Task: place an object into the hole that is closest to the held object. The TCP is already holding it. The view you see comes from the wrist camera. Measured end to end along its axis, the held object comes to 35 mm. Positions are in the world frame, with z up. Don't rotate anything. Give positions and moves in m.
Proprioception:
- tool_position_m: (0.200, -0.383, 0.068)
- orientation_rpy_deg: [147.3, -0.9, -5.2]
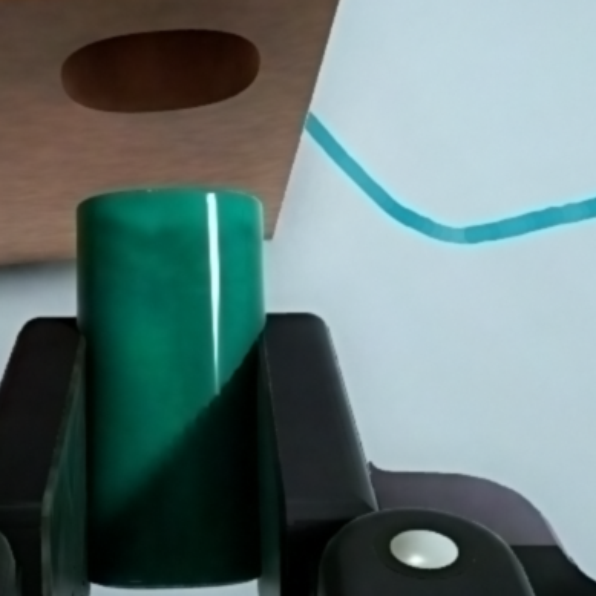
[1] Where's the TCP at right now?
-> (0.200, -0.383, 0.068)

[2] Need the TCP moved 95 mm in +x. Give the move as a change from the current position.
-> (0.095, 0.000, 0.000)
